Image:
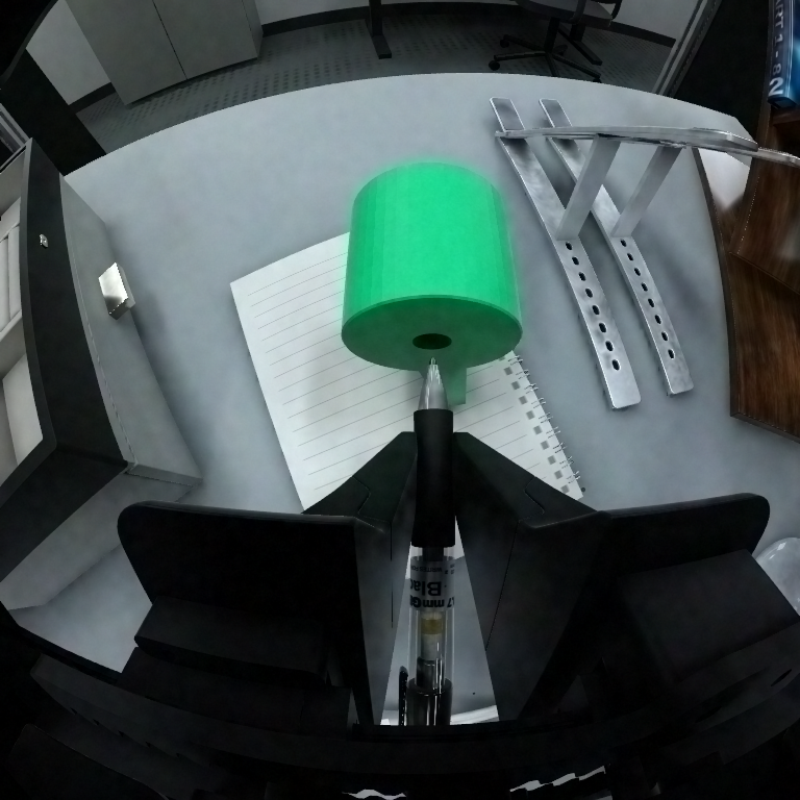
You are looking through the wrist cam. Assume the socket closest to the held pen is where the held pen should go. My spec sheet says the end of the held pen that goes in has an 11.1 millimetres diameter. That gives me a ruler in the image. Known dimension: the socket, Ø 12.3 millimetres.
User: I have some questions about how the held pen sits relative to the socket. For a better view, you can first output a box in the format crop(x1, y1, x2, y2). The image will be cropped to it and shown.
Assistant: crop(330, 290, 560, 520)
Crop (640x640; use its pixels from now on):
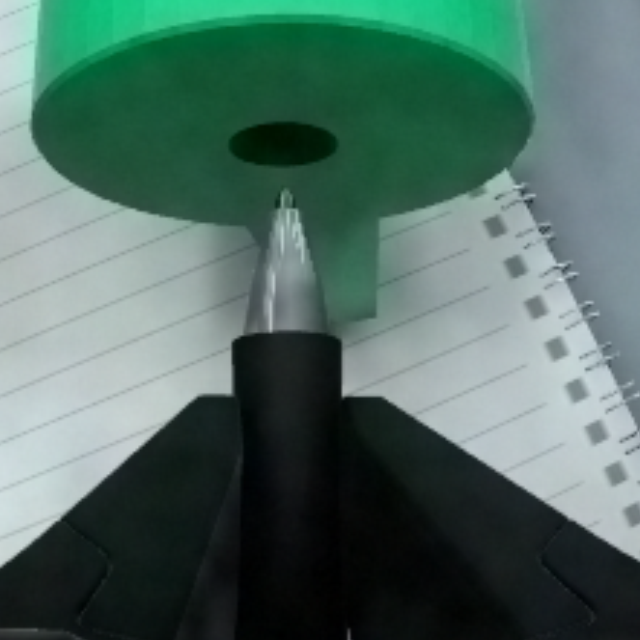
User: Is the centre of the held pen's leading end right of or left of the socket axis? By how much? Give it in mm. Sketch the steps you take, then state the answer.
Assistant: Leading end at [285, 186], socket at [283, 145]
Gap along the axis ≈ 6.7 mm
Pushed straight in, it lands at [284, 128]
Its miss has a component of 1.6 px right
Scale that way ≈ 9.2 px/mm
Offset = 1.6 / 9.2 = 0.2 mm
Answer: right, 0.2 mm
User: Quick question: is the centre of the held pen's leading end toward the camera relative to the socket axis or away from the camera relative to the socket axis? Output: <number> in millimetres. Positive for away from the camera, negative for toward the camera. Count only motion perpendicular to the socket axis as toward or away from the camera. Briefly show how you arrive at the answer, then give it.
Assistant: Leading end at [285, 186], socket at [283, 145]
Gap along the axis ≈ 6.7 mm
Pushed straight in, it lands at [284, 128]
Its miss has a component of 17.0 px toward the camera
Scale that way ≈ 3.74 px/mm
Offset = 17.0 / 3.74 = 4.5 mm
Answer: -4.5
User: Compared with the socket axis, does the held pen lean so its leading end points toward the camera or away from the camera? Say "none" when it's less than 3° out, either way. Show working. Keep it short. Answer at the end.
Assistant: If it were straight, the held pen would be seen about 69° from end-on
It's seen about 69° from end-on
Its rear end leans 69 - 69 = 0°
Answer: none
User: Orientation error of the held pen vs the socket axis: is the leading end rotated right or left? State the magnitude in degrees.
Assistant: 0°
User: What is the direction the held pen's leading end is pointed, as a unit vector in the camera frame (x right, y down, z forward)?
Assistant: [0.01, -0.97, 0.25]
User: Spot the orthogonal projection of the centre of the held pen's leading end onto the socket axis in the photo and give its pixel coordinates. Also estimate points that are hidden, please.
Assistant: [284, 201]
